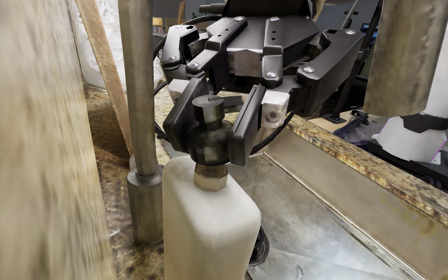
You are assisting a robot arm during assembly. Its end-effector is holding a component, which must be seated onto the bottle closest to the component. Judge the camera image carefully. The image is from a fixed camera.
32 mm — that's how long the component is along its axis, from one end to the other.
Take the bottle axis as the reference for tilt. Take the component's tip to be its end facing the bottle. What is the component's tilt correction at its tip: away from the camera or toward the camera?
The tip needs 6.4° toward the camera.
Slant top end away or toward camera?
away
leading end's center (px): [214, 152]
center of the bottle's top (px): [211, 168]
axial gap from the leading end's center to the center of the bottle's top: 11.1 mm
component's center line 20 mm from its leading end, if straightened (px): [217, 118]
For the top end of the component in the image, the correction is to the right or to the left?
right
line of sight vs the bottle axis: 52.1 degrees
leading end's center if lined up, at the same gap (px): [213, 152]
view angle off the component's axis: 50.9 degrees
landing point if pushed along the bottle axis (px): [212, 168]
